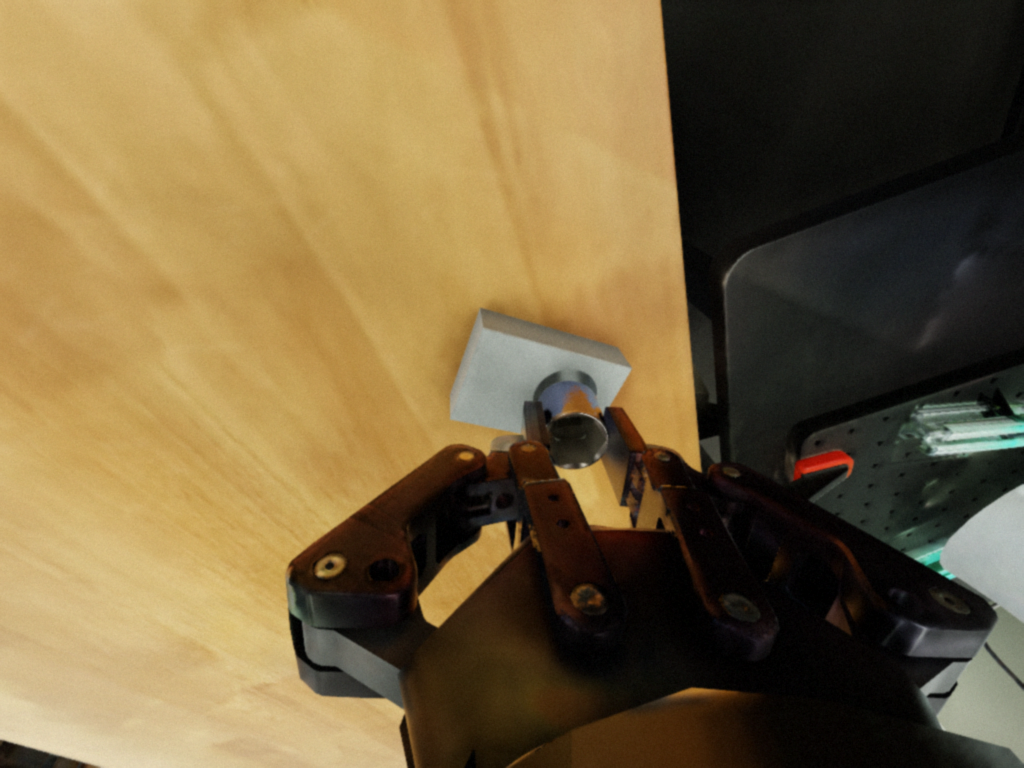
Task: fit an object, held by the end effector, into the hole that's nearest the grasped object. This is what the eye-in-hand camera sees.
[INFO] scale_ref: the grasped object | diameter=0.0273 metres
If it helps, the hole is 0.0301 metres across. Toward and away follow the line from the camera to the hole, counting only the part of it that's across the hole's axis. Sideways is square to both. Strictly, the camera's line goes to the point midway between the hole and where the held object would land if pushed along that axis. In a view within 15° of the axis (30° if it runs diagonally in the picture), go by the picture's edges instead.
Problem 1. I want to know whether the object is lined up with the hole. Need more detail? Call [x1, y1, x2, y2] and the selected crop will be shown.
[510, 320, 640, 450]
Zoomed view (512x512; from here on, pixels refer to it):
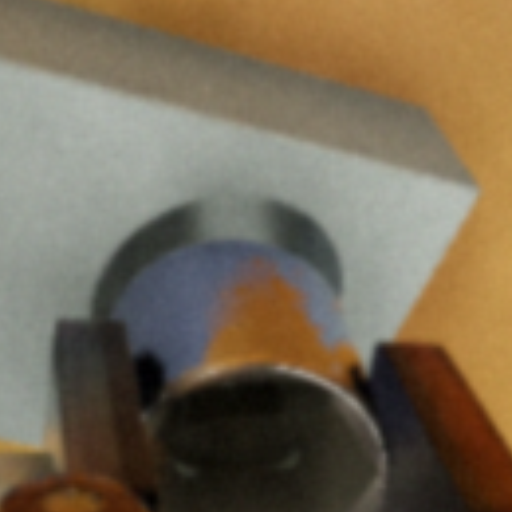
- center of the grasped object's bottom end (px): (223, 339)
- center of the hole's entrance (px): (217, 303)
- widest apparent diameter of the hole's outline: 258 px
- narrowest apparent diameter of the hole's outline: 200 px
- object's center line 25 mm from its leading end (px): (249, 466)
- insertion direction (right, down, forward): [-0.13, -0.56, 0.82]
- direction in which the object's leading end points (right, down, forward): [0.01, -0.46, 0.89]
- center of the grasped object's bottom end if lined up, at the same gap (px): (234, 347)
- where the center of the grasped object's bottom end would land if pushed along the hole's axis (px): (206, 295)
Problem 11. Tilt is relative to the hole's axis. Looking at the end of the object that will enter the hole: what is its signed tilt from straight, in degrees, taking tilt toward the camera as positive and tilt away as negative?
-9.6°
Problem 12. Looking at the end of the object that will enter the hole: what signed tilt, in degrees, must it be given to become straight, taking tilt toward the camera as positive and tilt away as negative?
9.6°
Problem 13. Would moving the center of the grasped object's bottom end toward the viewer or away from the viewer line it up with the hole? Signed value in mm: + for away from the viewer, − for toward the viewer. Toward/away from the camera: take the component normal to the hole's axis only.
1.7
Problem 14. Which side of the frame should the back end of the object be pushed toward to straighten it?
Right
